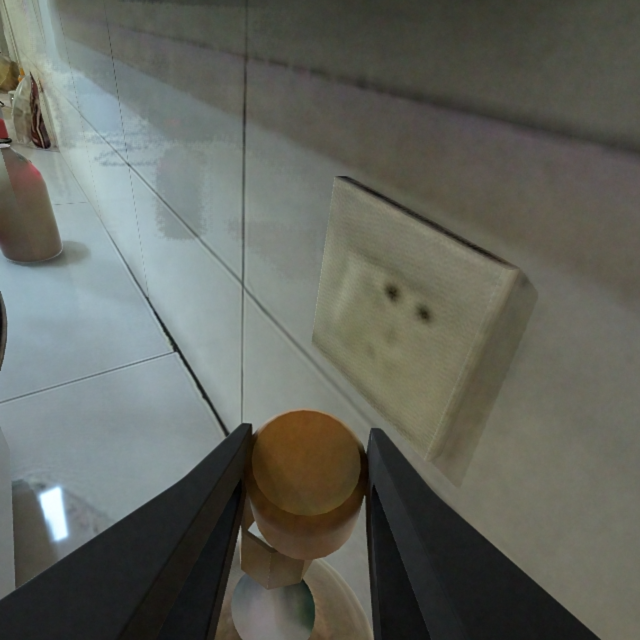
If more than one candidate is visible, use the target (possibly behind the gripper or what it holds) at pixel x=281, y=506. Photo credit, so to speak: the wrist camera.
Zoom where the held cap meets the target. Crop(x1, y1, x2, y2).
crop(150, 370, 410, 630)
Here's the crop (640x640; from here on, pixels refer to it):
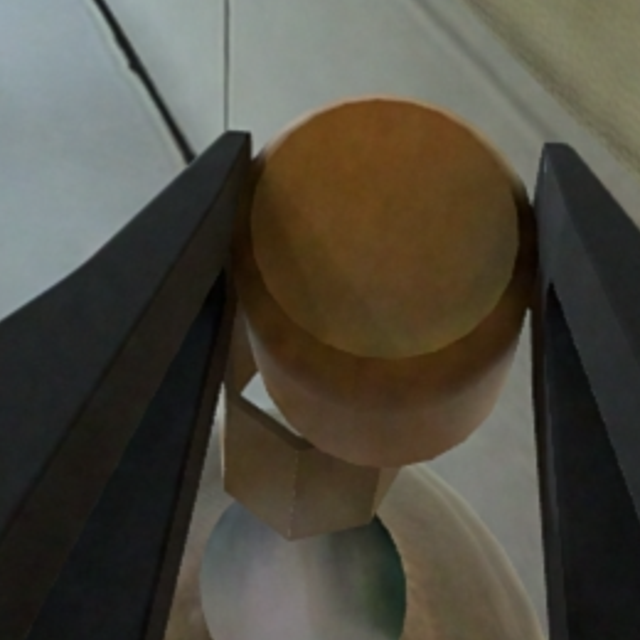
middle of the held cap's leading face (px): (384, 317)
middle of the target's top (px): (324, 335)
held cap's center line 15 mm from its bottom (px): (391, 270)
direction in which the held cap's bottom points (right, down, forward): [-0.09, 0.70, 0.71]
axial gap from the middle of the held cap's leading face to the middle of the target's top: 4.7 mm
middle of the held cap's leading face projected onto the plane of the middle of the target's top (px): (380, 337)
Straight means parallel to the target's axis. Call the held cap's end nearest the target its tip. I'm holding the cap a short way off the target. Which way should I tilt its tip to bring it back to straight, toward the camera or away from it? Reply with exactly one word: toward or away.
toward
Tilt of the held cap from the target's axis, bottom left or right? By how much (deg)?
1° right
